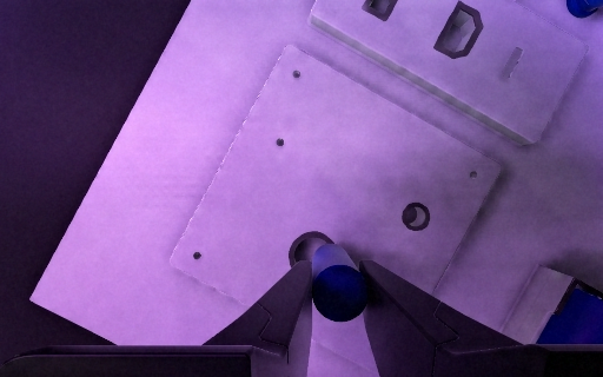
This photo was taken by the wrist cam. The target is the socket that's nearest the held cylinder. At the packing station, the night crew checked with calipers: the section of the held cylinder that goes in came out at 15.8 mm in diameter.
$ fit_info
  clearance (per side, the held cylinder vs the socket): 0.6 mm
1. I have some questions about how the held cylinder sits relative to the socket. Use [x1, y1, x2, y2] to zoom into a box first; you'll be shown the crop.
[250, 220, 380, 350]
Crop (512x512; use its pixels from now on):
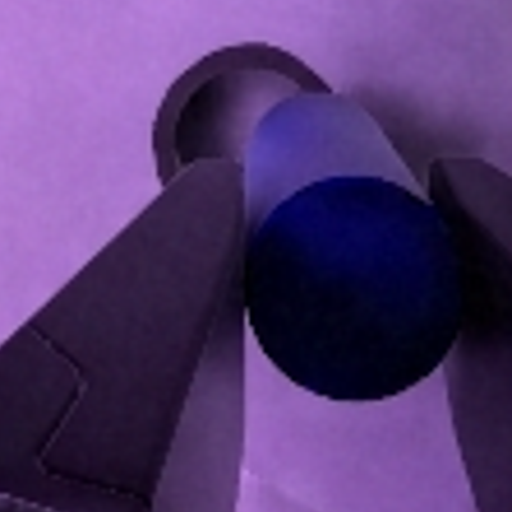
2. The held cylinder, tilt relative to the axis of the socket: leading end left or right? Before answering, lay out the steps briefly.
Leading end at [316, 164]
30 mm back along its center line: [335, 225]
If it were straight, that would be at [360, 255]
The difference has a component of 25.4 px left
At about 11.61 px/mm, that's 25.4 / 11.61 = 2.2 mm
Its tail end leans asin(2.2 / 30) = 4° that way, so its leading end points right
Answer: right
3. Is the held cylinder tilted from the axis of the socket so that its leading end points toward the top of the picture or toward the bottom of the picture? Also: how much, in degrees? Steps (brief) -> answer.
Leading end at [316, 164]
30 mm back along its center line: [335, 225]
If it were straight, that would be at [360, 255]
The difference has a component of 29.8 px toward the top of the picture
At about 11.65 px/mm, that's 29.8 / 11.65 = 2.6 mm
Its tail end leans asin(2.6 / 30) = 5° that way, so its leading end points toward the bottom of the picture
Answer: down, 5°
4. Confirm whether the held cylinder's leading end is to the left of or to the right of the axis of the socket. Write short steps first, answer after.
Leading end at [316, 164], socket at [249, 143]
Gap along the axis ≈ 5.4 mm
Pushed straight in, it lands at [311, 152]
Its miss has a component of 61.7 px right
Scale that way ≈ 8.81 px/mm
Offset = 61.7 / 8.81 = 7.0 mm
Answer: right
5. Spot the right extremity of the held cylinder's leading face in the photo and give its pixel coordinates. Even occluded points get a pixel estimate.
[389, 164]
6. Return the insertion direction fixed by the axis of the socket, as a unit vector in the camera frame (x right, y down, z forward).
[-0.04, -0.03, 1.00]
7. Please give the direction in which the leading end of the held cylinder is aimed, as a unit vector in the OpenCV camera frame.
[0.04, 0.05, 1.00]
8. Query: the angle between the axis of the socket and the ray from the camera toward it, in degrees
14°
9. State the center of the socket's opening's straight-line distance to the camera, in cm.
14.8 cm
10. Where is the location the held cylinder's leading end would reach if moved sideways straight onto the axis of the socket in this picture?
[252, 155]
